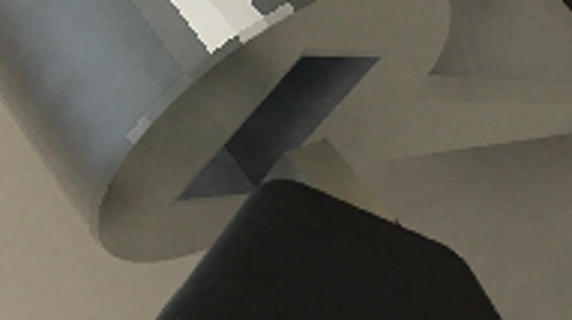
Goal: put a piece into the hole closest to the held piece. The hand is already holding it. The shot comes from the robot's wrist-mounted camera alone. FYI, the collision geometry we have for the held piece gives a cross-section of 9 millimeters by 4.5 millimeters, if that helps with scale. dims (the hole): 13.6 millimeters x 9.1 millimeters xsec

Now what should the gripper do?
Tilt the piece's tail end 3° to the left and 4° toward the viewer, pivoting on its leading end. Roll it 11° clockwise, as seen from its tail end. Shift the piece 3 mm to the right and 3 mm toward the viewer. Then slide it straight in.

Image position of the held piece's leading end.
(271, 188)

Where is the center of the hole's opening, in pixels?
(278, 128)

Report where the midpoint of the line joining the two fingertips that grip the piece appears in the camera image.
(314, 275)

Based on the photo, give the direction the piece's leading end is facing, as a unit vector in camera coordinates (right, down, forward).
[-0.60, -0.73, 0.33]

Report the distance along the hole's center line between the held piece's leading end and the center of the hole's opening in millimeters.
2 mm

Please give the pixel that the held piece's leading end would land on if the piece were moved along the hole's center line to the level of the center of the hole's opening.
(257, 168)
